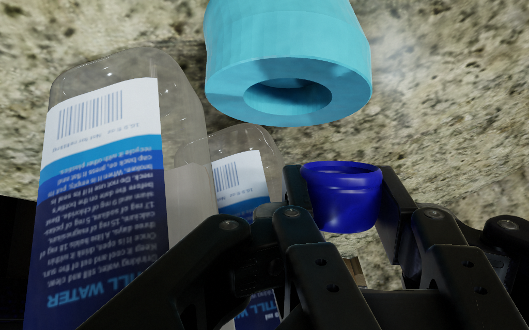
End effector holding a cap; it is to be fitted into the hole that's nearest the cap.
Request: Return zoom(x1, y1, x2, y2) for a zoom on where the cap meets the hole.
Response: zoom(199, 0, 529, 330)
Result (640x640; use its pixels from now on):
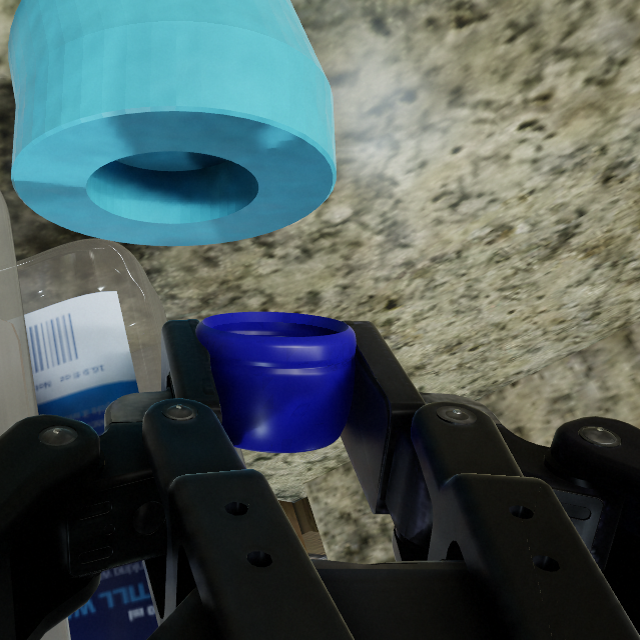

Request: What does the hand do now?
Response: Tilt the cap's back end 25 degrees nearer to the camera, pivoting on its leading end. Shift the cap 20.6 mm to the left and 5.6 mm further from the camera. Then guide it straight in.

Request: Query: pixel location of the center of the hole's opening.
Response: (171, 191)

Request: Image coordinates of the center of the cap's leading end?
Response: (274, 323)

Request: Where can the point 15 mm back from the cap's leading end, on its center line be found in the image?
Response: (271, 398)

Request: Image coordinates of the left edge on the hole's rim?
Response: (86, 193)

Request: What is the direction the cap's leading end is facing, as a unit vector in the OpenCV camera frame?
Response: [0.01, -0.99, -0.17]

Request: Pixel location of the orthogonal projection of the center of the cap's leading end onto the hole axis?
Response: (170, 330)

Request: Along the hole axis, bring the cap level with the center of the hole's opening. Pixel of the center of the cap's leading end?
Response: (271, 177)
